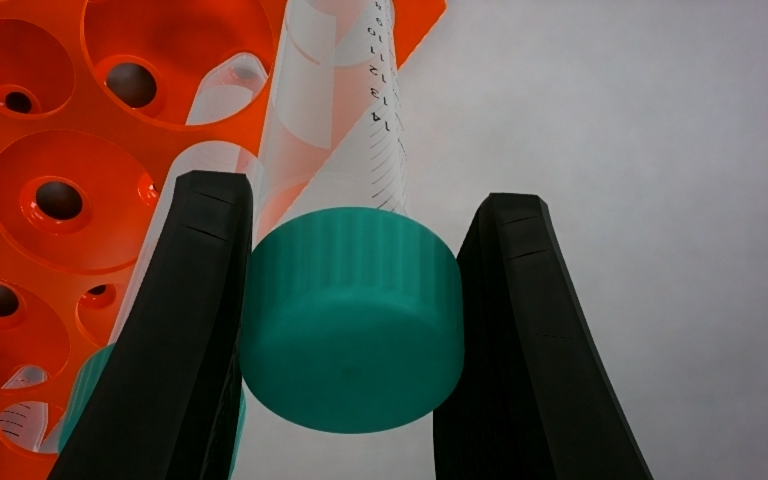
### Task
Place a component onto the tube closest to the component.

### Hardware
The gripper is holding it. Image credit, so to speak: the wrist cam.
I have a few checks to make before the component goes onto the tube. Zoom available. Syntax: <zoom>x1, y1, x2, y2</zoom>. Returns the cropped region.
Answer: <zoom>140, 50, 570, 480</zoom>
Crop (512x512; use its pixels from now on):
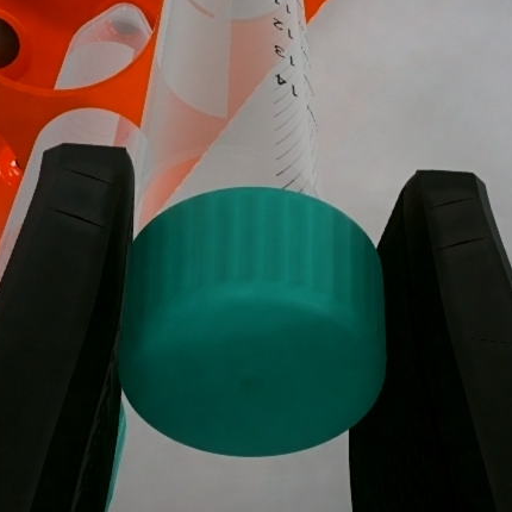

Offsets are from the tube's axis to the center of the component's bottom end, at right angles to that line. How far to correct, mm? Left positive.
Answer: 2.3 mm

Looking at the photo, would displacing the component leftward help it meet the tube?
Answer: Yes

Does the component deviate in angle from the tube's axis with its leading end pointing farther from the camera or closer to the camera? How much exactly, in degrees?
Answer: closer, 8°

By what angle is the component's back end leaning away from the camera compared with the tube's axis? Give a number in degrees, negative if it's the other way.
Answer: 8

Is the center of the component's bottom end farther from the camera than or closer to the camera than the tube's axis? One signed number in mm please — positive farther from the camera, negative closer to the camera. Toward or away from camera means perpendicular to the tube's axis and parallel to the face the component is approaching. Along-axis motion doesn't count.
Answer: 2.9

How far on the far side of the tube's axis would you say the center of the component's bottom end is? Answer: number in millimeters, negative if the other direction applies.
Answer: 2.9

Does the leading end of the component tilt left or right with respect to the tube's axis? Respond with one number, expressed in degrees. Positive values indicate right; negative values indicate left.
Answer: 0
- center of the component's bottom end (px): (253, 282)
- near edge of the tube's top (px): (226, 143)
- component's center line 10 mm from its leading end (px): (252, 377)
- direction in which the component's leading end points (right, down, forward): [-0.02, -0.68, 0.73]
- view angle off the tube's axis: 35°
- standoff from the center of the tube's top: 2.9 mm
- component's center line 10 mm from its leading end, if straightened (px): (253, 364)
